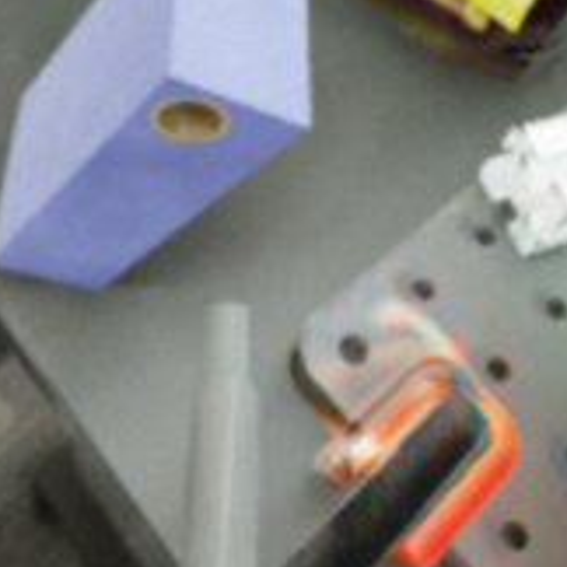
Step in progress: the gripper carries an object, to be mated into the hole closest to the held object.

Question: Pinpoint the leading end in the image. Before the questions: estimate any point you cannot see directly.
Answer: (229, 310)

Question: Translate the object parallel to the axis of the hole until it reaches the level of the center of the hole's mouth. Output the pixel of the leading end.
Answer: (234, 127)

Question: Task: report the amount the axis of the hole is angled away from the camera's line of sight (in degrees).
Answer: 57

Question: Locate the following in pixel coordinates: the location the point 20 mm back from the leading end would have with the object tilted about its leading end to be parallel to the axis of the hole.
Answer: (224, 446)

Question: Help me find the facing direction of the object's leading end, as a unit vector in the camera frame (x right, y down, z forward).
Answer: [0.03, -0.80, 0.60]

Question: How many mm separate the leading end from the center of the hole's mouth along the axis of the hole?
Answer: 34 mm
